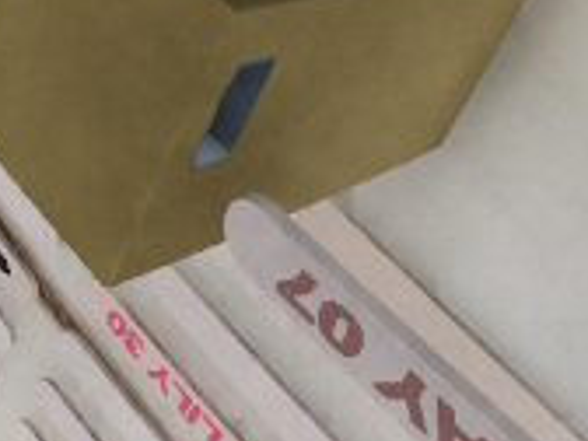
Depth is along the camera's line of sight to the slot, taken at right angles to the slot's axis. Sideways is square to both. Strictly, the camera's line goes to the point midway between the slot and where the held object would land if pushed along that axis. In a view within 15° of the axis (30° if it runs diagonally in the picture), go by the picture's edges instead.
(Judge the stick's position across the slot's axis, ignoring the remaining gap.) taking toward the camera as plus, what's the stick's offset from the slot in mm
-1 mm
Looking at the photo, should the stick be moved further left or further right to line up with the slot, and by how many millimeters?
Further right, 7 mm
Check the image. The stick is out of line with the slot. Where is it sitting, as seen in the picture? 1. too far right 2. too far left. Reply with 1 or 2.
2
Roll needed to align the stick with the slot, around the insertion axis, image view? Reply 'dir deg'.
cw 12
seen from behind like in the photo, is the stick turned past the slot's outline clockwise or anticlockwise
anticlockwise
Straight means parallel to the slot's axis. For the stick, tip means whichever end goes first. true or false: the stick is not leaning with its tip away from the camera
false
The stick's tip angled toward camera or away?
away
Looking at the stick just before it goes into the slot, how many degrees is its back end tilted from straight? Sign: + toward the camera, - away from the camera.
+4°
